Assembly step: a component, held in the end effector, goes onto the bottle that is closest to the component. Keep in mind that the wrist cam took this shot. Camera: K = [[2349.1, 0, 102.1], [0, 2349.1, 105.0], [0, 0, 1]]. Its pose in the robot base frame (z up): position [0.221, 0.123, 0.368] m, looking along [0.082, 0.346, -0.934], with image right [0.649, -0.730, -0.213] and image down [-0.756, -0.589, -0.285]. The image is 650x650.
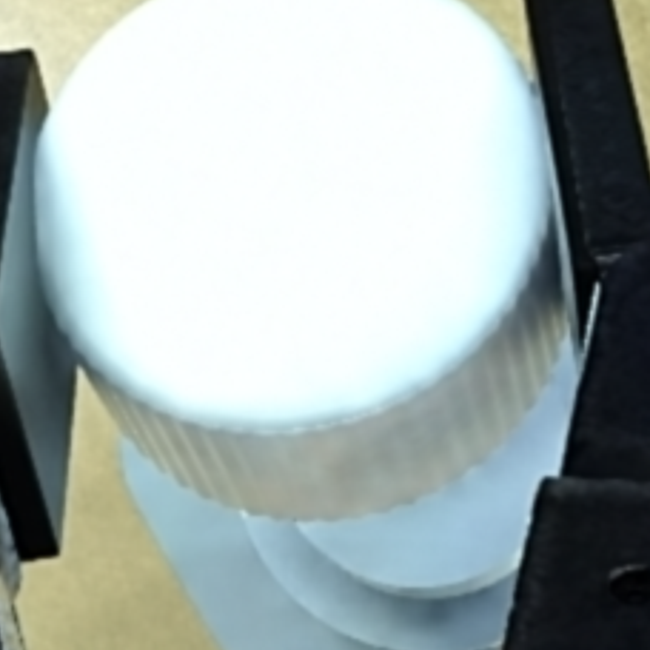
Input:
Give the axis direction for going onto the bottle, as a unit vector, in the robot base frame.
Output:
[0.00, 0.00, -1.00]
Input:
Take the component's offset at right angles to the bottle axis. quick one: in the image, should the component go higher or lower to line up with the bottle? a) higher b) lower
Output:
b
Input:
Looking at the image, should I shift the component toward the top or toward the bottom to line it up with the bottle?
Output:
Shift it toward the bottom of the image.
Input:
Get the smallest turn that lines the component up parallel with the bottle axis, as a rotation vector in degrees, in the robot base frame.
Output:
[8, -8, 0]
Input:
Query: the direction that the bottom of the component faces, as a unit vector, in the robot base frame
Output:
[-0.13, -0.15, -0.98]
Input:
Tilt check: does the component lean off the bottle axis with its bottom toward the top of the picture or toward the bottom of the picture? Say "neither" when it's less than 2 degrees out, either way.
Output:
down
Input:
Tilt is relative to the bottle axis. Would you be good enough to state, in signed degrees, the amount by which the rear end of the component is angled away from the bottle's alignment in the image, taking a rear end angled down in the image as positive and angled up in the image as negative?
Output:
-11°
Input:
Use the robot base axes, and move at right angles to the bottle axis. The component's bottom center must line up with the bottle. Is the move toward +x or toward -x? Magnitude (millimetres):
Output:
2.5 mm -x
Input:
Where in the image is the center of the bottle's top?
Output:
[416, 435]
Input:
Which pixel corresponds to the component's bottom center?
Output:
[321, 284]
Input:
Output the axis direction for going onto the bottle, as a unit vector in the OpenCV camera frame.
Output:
[0.21, 0.29, 0.93]
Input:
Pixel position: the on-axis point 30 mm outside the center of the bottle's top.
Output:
[383, 378]
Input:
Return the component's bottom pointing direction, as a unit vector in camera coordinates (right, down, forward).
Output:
[0.23, 0.46, 0.86]
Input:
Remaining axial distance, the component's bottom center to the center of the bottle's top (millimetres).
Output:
Can't tell exactly when looking along the axis: roughly 19 to 42 mm. A look from the side would settle it.
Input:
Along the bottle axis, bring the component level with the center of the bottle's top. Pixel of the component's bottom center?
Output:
[365, 359]
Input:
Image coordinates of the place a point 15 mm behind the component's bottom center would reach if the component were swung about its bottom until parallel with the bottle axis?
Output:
[296, 242]
